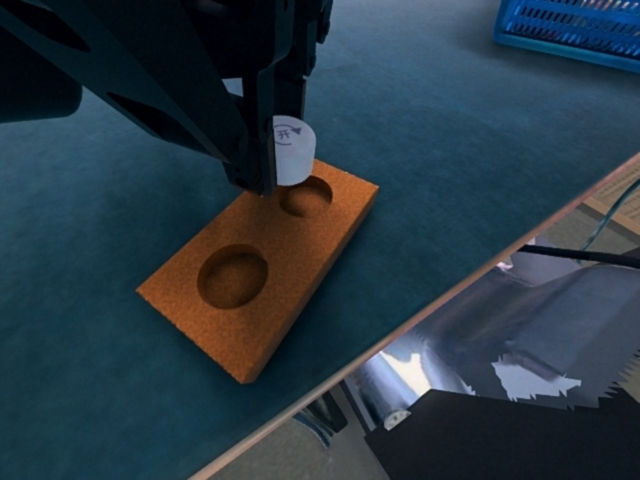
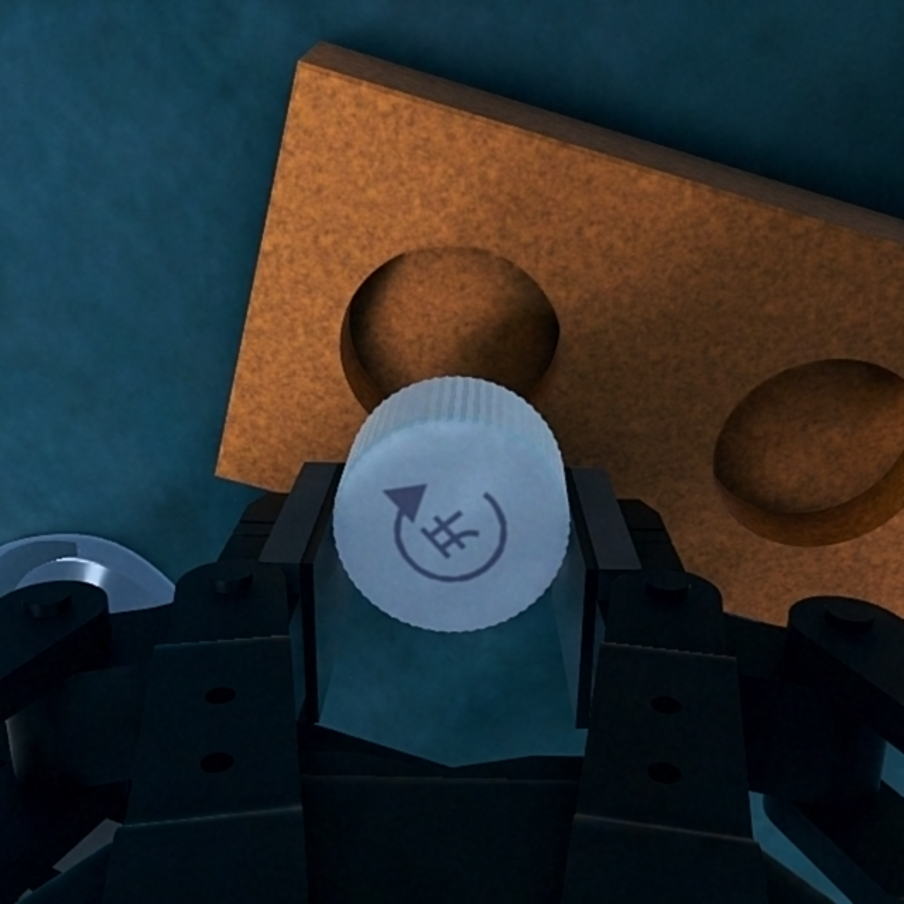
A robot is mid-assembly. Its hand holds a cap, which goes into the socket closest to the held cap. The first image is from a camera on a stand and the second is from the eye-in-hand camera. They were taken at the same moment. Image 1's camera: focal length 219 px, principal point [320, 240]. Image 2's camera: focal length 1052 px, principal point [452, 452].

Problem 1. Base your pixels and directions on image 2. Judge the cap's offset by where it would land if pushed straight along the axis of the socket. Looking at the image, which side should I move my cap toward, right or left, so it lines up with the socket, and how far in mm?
Left, 3 mm
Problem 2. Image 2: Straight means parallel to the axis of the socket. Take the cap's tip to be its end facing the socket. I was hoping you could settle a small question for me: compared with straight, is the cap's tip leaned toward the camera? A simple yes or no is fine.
No
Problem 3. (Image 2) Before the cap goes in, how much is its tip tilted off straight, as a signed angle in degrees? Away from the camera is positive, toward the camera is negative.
+9°
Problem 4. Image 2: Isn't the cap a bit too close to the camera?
No
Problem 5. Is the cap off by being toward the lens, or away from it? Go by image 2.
Away from the lens, 9 mm.
